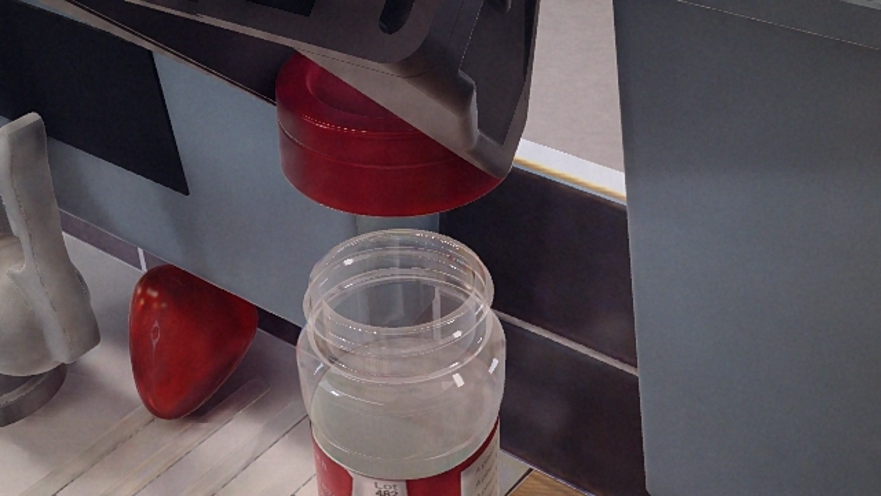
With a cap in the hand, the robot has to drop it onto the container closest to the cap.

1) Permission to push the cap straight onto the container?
Yes. It's lined up and straight, so push it straight on.
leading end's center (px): (397, 154)
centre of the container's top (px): (397, 277)
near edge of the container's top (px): (399, 334)
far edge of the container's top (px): (394, 227)
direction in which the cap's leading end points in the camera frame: [0.01, 0.82, 0.57]
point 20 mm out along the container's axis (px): (392, 195)
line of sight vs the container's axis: 54 degrees
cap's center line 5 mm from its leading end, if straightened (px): (396, 131)
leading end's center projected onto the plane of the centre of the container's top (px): (403, 280)
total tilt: 1 degree
